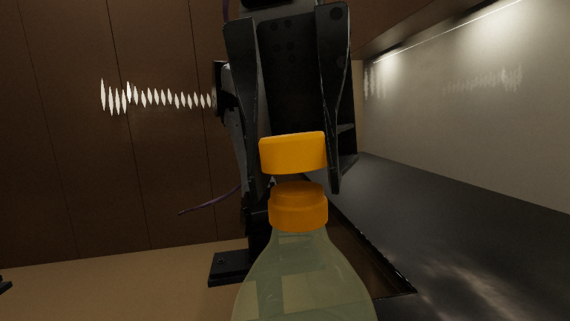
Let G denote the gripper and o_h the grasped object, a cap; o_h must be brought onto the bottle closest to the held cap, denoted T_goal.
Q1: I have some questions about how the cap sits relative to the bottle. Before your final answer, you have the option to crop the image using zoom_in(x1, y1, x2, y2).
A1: zoom_in(230, 130, 340, 240)
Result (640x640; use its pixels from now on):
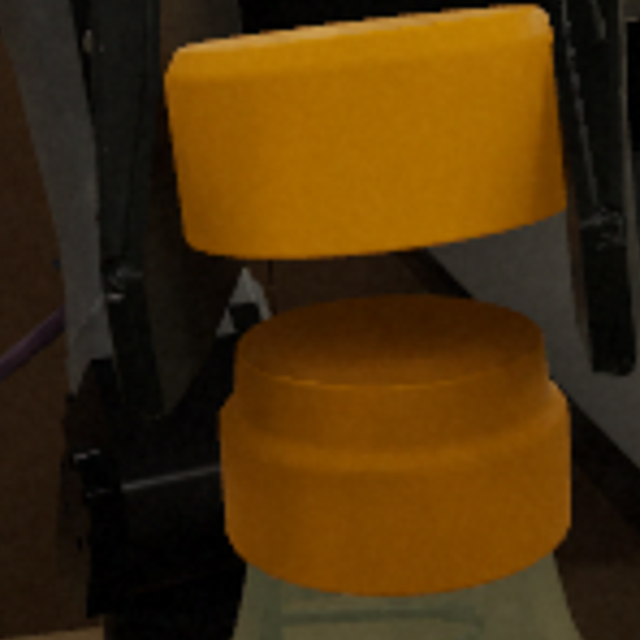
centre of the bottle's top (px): (387, 334)
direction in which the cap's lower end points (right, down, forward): [0.12, 0.98, 0.13]
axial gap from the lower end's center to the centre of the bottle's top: 11.4 mm
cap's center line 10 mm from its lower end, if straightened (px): (372, 98)
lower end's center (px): (379, 216)
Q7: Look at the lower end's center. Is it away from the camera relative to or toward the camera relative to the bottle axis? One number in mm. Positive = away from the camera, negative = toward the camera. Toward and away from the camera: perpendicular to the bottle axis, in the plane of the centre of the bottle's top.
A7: -3.3
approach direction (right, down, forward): [0.06, 0.98, 0.19]
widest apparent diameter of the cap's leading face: 389 px
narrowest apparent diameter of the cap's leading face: 66 px
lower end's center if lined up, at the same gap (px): (380, 208)
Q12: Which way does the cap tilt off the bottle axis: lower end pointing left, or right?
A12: right
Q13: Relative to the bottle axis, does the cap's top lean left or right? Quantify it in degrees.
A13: 3 degrees left
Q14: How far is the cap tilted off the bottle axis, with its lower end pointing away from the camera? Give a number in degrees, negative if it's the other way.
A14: -3
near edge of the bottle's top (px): (390, 386)
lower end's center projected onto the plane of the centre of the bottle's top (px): (386, 345)
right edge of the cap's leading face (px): (574, 194)
